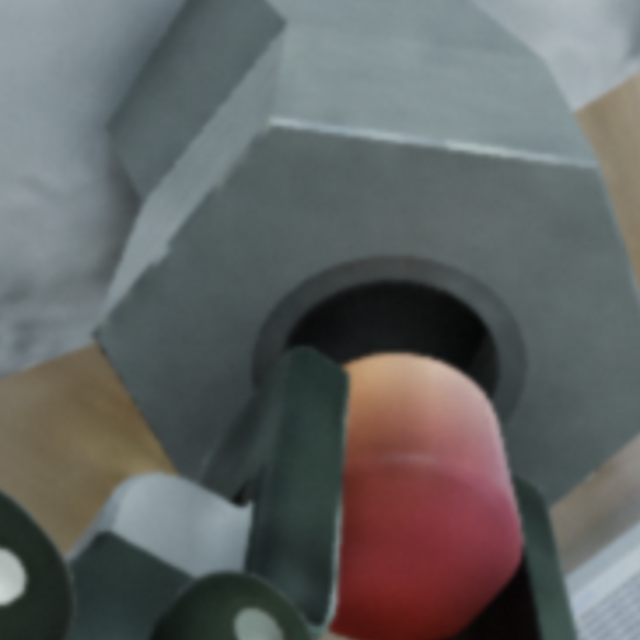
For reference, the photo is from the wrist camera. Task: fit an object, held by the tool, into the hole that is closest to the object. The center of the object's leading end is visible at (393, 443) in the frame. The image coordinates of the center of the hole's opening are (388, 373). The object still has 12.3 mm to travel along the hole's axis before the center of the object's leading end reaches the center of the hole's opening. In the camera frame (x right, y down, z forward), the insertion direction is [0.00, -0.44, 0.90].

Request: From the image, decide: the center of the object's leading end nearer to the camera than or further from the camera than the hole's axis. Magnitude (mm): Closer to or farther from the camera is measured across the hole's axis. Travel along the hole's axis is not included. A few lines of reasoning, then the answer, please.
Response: Leading end at (393, 443), hole at (388, 373)
Gap along the axis ≈ 12.3 mm
Pushed straight in, it lands at (389, 377)
Its miss has a component of 4.4 px further from the camera
Scale that way ≈ 6.18 px/mm
Offset = 4.4 / 6.18 = 0.7 mm
Final answer: 0.7 mm further

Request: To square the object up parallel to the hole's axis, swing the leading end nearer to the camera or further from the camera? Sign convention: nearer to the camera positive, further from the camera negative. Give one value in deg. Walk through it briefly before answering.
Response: If it were straight, the object would be seen about 42° from end-on
It's seen about 37° from end-on
Its rear end leans 42 - 37 = 5° nearer to the camera, so its leading end points further from the camera
Final answer: 5
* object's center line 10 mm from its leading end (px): (396, 500)
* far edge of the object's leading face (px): (398, 528)
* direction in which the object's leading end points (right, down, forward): [0.01, -0.35, 0.93]
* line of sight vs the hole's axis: 38°
